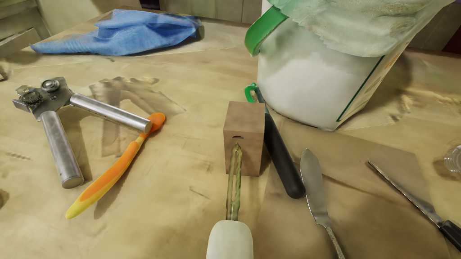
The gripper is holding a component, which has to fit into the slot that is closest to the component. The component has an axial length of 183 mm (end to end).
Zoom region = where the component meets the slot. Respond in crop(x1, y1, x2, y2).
crop(200, 100, 300, 200)
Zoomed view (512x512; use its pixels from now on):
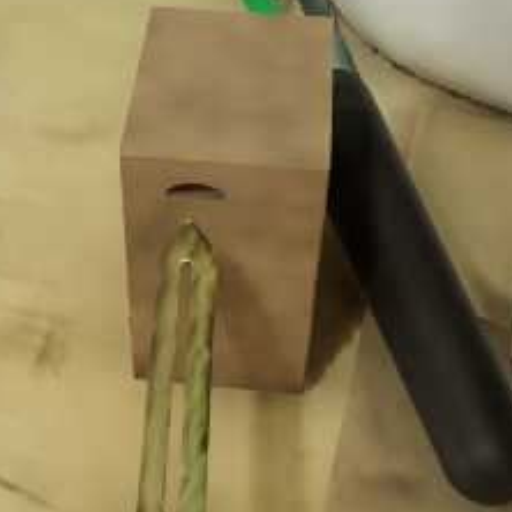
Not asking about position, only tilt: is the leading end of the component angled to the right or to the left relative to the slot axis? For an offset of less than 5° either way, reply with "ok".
ok
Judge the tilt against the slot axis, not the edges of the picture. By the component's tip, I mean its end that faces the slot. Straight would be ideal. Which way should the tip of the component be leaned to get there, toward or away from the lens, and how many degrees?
Away from the lens, 4°
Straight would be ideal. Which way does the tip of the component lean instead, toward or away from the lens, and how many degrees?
Toward the lens, 4°
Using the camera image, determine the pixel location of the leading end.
(189, 220)
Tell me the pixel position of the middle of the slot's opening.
(195, 190)
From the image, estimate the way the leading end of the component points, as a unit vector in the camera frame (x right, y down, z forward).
[0.08, -0.74, 0.67]
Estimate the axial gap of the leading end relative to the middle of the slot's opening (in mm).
10 mm
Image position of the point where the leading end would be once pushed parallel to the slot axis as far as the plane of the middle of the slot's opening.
(195, 181)
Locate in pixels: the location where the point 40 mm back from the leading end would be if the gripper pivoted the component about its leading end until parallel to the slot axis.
(160, 417)
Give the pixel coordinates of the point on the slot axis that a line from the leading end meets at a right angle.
(189, 229)
